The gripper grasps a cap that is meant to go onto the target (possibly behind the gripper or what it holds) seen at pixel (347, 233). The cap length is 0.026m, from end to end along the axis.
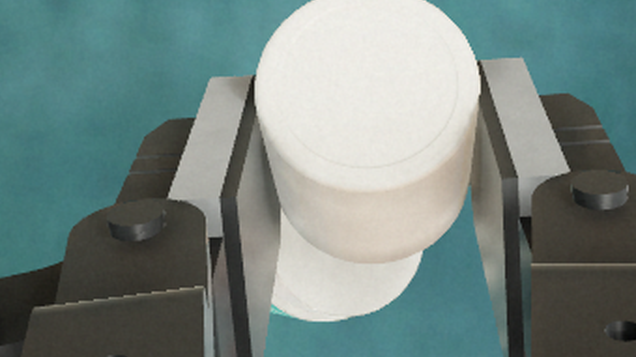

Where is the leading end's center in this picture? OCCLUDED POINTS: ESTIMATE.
(372, 168)
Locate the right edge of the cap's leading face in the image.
(469, 161)
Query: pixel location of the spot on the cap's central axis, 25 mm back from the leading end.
(367, 86)
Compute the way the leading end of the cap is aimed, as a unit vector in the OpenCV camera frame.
[0.01, 0.51, 0.86]
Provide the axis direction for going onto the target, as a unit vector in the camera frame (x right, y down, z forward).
[-0.27, 0.22, 0.94]
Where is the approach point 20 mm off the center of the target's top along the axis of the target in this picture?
(386, 229)
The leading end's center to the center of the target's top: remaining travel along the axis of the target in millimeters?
Can't tell exactly when looking along the axis: roughly 0 to 18 mm. A side view would settle it.
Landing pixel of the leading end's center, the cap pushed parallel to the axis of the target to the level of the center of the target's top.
(349, 175)
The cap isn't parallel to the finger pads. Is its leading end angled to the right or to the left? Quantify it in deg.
left, 1°
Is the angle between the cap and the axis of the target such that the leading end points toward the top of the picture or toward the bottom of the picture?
down
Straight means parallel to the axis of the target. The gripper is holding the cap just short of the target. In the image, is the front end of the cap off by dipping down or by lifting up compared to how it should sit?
down
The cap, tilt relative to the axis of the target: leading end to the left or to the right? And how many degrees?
right, 15°
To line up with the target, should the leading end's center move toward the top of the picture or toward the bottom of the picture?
down
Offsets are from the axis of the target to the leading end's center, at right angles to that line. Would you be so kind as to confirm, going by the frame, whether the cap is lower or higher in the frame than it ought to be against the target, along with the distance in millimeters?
Higher, 8 mm
